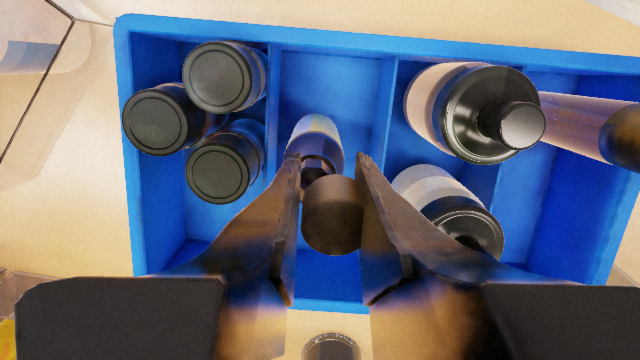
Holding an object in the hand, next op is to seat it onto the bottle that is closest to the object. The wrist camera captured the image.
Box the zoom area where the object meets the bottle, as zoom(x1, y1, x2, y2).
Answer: zoom(260, 110, 410, 260)
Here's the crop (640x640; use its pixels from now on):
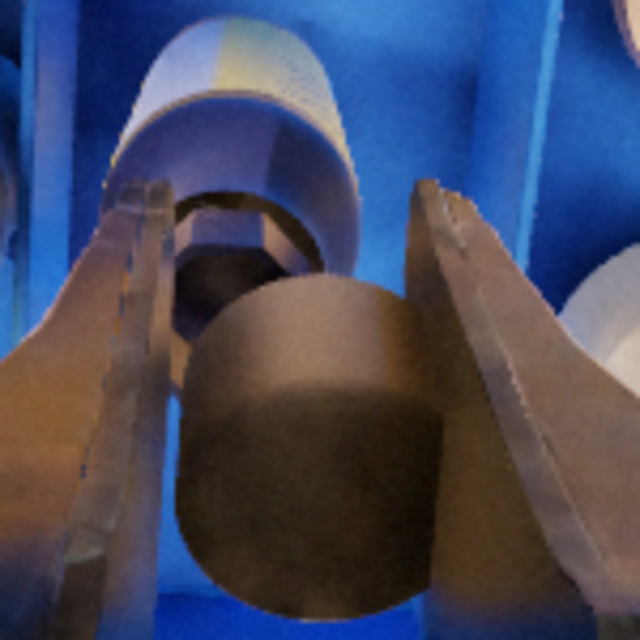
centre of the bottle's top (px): (223, 329)
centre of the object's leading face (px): (319, 392)
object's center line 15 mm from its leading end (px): (325, 484)
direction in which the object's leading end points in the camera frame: [0.00, -0.50, 0.86]
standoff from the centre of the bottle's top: 23.7 mm
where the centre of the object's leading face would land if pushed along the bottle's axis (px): (311, 317)
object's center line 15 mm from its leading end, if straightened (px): (325, 452)
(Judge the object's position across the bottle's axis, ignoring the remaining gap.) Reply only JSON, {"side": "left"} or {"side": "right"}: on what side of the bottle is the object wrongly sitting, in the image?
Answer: {"side": "right"}
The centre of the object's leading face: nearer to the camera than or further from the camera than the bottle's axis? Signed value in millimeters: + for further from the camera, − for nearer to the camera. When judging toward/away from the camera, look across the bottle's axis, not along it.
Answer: -1.2
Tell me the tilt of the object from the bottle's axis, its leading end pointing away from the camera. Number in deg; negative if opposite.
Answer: -13
